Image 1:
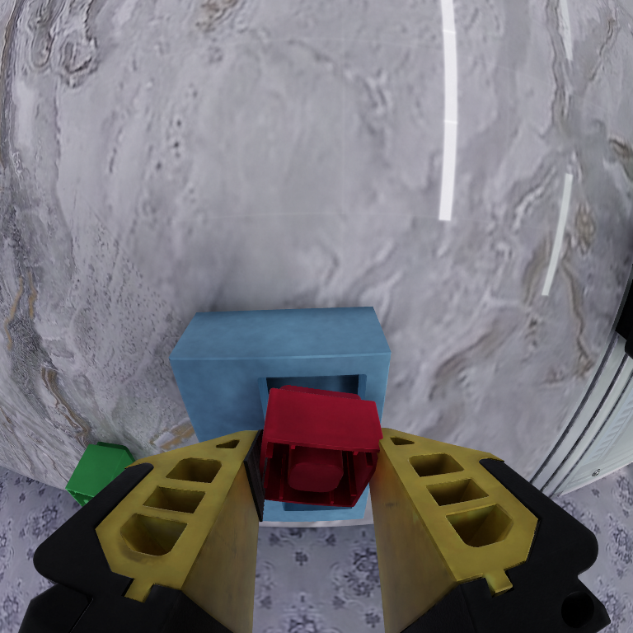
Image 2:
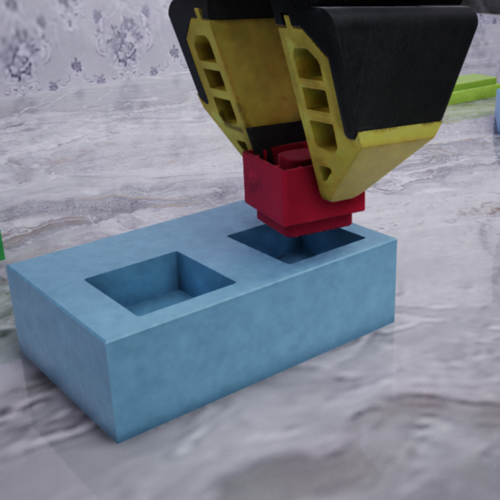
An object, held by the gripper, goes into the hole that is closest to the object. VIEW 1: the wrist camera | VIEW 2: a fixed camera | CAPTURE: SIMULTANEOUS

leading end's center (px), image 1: [314, 418]
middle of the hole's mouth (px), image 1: [313, 414]
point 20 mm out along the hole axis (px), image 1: [314, 460]
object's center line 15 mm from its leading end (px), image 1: [314, 453]
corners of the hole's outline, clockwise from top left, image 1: [257, 377], [367, 374], [360, 443], [269, 446]
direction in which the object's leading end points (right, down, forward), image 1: [-0.01, -0.47, 0.88]
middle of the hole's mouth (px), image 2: [295, 236]
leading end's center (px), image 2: [303, 220]
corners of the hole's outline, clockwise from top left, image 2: [225, 235], [300, 213], [366, 237], [289, 264]
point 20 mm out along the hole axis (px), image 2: [294, 183]
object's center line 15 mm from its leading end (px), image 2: [302, 180]
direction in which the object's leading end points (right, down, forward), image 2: [0.05, 0.93, 0.37]
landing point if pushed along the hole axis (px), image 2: [303, 234]
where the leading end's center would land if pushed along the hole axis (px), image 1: [314, 407]
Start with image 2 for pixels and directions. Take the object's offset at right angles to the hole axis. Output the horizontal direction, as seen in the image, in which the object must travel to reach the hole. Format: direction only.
left
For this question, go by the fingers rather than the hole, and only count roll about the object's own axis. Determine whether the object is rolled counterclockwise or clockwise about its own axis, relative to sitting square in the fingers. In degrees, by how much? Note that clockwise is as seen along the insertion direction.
11° clockwise
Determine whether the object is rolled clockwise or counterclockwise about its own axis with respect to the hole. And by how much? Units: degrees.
12° clockwise
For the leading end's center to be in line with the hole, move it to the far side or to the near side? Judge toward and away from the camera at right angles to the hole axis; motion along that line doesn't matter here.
near side
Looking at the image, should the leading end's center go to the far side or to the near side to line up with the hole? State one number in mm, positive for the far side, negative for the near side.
-2.2
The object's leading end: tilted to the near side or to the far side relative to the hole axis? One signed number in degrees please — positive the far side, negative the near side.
-1
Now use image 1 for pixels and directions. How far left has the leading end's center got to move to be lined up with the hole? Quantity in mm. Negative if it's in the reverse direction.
0.3
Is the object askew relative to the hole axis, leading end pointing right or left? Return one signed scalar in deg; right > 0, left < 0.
1
